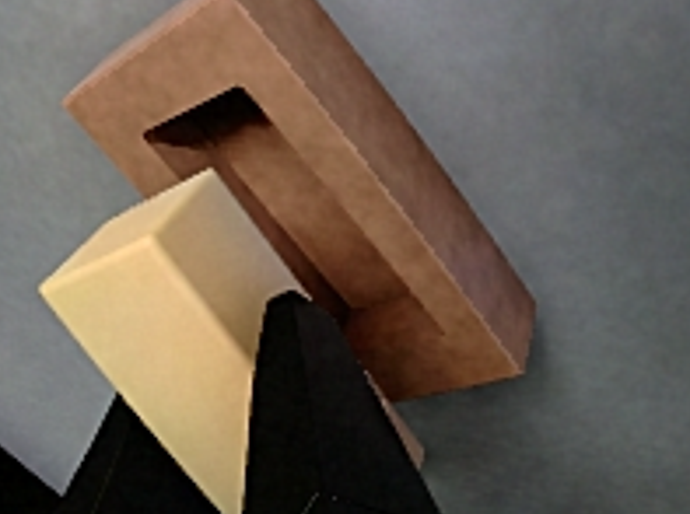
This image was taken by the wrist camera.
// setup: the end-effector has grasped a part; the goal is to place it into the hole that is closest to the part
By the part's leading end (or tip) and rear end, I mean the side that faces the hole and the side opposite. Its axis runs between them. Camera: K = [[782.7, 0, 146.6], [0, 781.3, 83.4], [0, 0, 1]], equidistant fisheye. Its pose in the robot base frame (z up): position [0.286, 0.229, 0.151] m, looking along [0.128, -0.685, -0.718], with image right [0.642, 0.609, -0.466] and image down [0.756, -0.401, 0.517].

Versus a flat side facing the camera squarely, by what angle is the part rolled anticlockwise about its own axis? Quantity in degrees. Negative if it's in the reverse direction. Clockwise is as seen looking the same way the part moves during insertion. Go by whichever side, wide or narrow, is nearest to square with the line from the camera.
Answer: -32.2
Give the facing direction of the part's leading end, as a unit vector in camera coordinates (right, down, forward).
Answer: [0.43, -0.31, 0.85]
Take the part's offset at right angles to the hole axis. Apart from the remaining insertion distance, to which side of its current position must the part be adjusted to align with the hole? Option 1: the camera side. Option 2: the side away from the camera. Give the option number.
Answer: 2
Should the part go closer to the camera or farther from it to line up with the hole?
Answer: Farther
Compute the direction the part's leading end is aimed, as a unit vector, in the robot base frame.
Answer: [0.15, -0.19, -0.97]
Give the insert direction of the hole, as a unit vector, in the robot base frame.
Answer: [0.00, 0.00, -1.00]
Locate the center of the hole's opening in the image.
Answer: (297, 238)
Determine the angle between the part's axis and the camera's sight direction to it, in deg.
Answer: 40.9°
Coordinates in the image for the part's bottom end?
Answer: (271, 340)
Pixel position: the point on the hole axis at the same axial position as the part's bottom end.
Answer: (243, 341)
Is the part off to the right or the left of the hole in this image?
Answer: The right
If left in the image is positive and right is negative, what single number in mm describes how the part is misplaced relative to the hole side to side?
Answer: -3.9 mm
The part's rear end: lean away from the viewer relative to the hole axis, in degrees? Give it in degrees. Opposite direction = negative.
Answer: -13.9
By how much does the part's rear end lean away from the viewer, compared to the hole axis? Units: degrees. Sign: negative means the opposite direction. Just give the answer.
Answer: -13.9
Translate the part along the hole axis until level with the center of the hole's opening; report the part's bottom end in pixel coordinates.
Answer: (323, 234)
